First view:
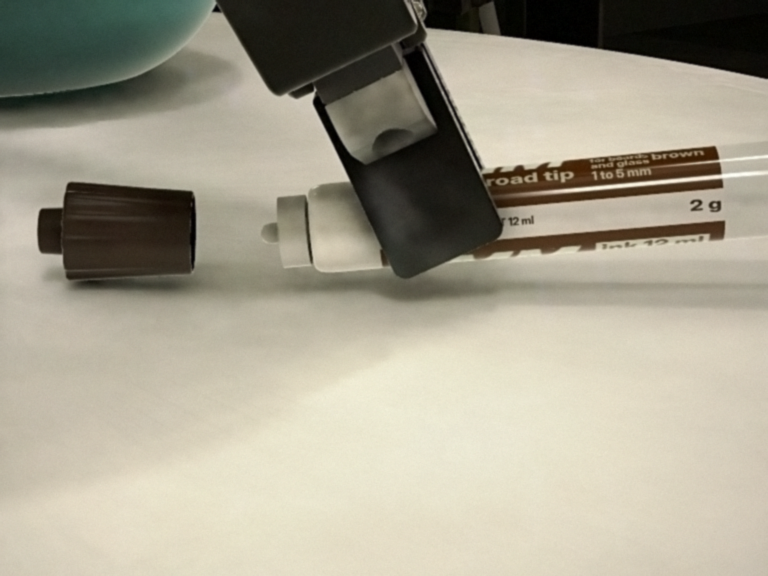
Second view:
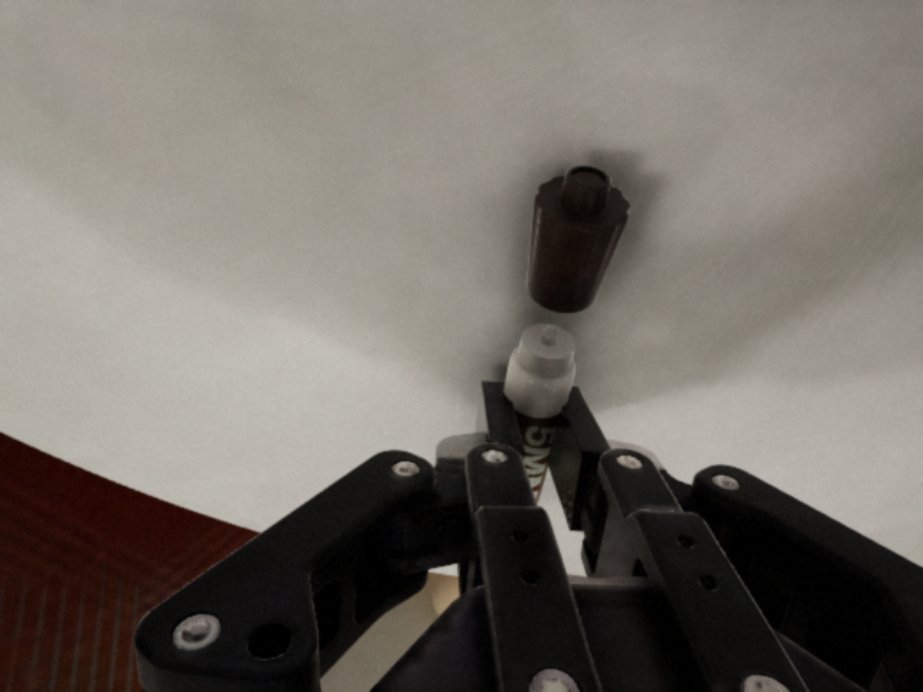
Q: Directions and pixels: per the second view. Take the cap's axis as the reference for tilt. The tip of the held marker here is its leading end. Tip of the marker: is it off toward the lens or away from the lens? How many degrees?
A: Away from the lens, 7°

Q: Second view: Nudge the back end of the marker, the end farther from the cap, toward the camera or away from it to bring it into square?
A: Away from it
